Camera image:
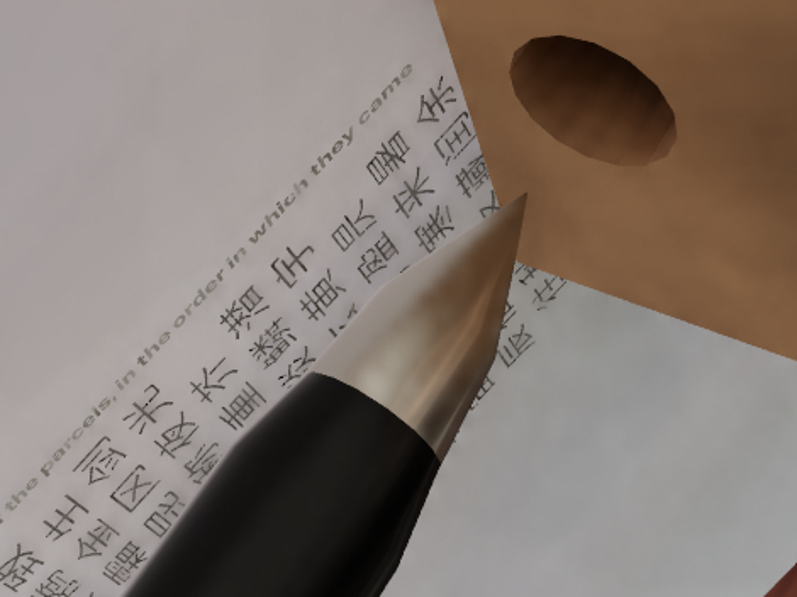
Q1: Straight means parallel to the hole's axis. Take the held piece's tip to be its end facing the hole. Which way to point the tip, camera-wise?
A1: Away from the camera.
